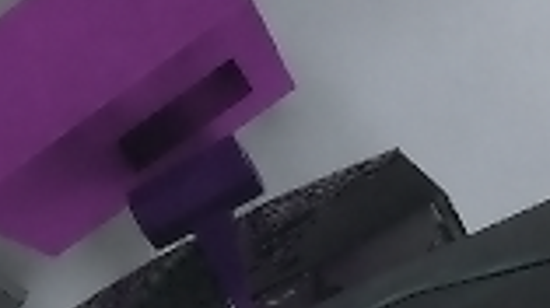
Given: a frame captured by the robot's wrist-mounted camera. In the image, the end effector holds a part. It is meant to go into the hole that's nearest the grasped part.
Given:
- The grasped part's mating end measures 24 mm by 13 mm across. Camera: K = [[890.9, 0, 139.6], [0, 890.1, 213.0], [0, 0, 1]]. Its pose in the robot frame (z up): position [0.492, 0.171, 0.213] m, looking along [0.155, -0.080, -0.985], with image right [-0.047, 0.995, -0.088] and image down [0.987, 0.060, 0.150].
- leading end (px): [180, 163]
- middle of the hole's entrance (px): [181, 119]
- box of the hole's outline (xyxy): [103, 56, 253, 174]
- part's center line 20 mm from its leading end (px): [230, 253]
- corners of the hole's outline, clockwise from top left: [103, 149], [232, 56], [253, 91], [136, 174]
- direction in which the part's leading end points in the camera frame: [-0.48, -0.87, 0.06]
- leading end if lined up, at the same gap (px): [194, 139]
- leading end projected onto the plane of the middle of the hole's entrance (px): [168, 144]
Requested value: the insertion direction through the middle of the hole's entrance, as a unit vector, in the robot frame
[-0.70, -0.56, -0.44]
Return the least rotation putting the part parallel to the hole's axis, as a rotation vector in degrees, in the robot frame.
[9, -15, 5]
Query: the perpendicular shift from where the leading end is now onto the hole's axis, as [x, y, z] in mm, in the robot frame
[-5.3, 2.6, 5.3]
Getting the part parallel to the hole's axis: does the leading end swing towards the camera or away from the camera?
away
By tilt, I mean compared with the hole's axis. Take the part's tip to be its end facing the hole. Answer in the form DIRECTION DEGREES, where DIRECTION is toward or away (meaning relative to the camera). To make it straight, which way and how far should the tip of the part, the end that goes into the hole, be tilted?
away 18
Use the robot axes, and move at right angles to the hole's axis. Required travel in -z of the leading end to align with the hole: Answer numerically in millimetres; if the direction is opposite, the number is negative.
-5.3
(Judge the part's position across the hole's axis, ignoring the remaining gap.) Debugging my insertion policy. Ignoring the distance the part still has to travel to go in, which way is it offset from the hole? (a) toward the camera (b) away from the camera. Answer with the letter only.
b
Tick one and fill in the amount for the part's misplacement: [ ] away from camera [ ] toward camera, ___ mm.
Away from camera, 6.3 mm
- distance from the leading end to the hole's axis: 7.9 mm
